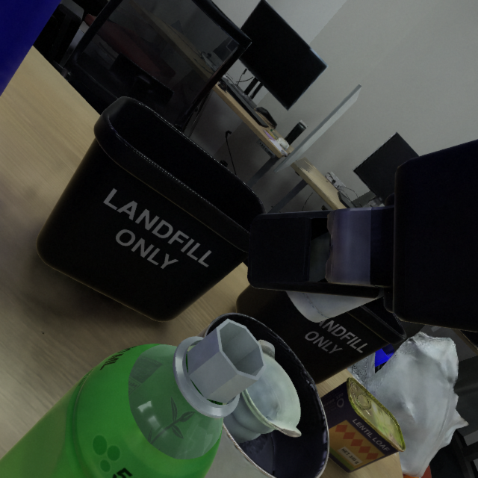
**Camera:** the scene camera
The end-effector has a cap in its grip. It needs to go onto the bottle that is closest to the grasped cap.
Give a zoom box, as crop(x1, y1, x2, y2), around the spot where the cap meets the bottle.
crop(140, 230, 350, 440)
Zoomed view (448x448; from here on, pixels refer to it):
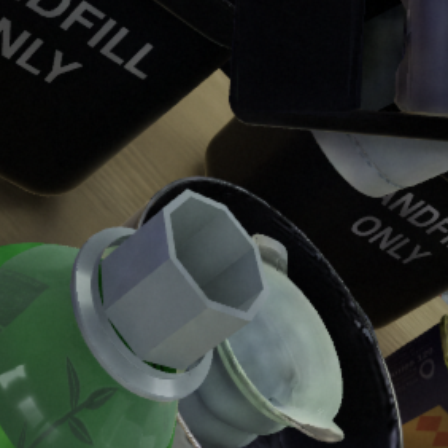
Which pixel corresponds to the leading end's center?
(339, 105)
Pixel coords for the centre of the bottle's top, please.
(217, 251)
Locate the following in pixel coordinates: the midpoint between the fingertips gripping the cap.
(292, 59)
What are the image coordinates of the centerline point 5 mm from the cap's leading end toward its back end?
(367, 92)
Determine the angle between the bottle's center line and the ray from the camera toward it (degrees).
56°
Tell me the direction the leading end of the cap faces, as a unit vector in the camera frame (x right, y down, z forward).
[-0.77, 0.45, 0.45]
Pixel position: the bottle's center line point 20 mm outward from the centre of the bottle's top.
(300, 185)
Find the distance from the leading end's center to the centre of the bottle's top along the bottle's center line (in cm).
3.3 cm
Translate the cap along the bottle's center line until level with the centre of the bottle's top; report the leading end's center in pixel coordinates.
(197, 222)
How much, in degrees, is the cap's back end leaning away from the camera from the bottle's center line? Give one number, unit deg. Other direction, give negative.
-2
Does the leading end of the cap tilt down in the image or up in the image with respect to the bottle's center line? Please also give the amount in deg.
up, 13°
